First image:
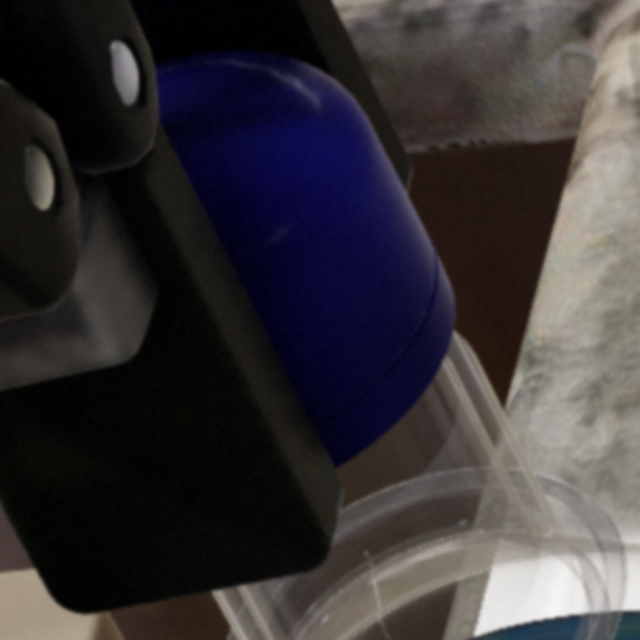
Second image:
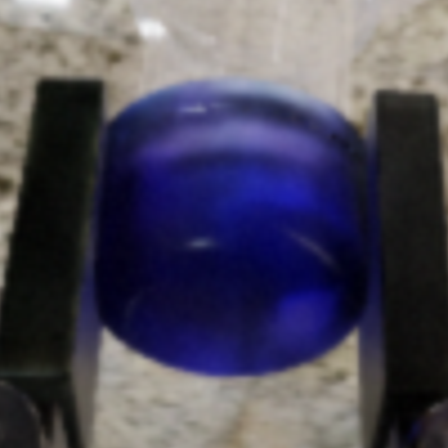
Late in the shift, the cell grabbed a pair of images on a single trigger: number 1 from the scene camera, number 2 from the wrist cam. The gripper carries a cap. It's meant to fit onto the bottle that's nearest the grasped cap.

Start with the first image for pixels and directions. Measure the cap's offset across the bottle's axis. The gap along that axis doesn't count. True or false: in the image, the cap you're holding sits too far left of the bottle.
True
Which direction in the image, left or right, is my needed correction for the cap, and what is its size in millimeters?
Right, 2.1 mm
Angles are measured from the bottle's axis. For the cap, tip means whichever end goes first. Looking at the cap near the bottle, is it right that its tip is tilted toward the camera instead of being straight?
Yes
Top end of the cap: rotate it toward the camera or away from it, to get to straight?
Toward
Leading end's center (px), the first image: (258, 371)
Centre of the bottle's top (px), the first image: (321, 431)
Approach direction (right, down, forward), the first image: [0.34, 0.71, 0.61]
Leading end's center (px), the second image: (232, 166)
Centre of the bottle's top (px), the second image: (241, 129)
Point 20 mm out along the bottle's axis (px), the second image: (226, 273)
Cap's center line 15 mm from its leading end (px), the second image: (228, 280)
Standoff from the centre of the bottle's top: 7.2 mm
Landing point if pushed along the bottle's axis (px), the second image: (238, 117)
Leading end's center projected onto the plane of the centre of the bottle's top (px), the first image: (294, 440)
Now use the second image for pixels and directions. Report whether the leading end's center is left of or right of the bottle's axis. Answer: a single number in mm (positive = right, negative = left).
-0.5
